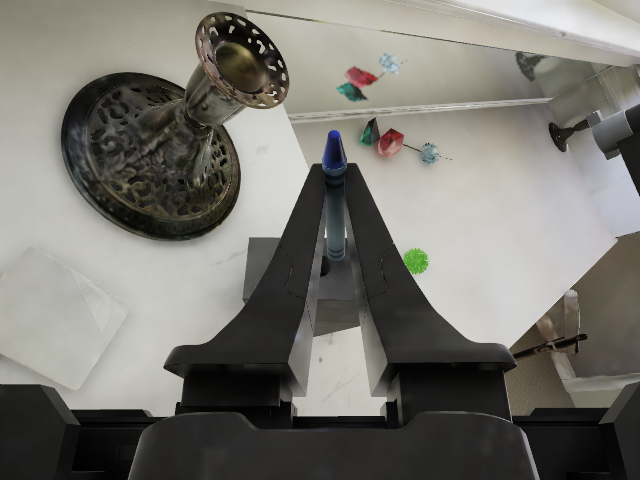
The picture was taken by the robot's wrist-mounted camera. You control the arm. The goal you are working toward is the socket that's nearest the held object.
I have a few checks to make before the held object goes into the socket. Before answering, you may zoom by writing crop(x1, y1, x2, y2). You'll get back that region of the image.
crop(270, 190, 370, 290)
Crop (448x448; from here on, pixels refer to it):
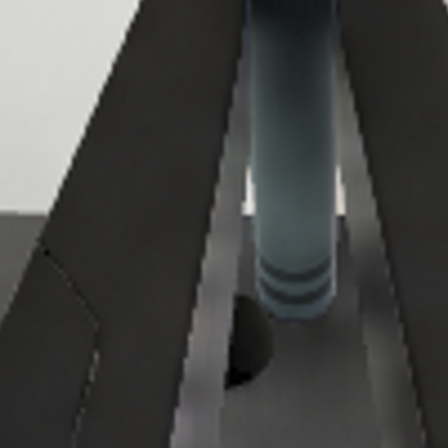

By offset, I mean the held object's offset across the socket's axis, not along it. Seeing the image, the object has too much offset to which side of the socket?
The right

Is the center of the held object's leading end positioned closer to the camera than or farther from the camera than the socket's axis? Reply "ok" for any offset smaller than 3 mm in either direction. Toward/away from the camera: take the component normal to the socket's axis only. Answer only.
ok
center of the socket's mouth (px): (221, 339)
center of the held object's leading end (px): (296, 293)
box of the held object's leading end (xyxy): [260, 261, 333, 327]
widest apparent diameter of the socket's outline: 107 px
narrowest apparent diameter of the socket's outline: 97 px
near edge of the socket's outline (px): (224, 388)
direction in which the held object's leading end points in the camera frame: [0.04, 0.45, 0.89]
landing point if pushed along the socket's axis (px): (297, 314)
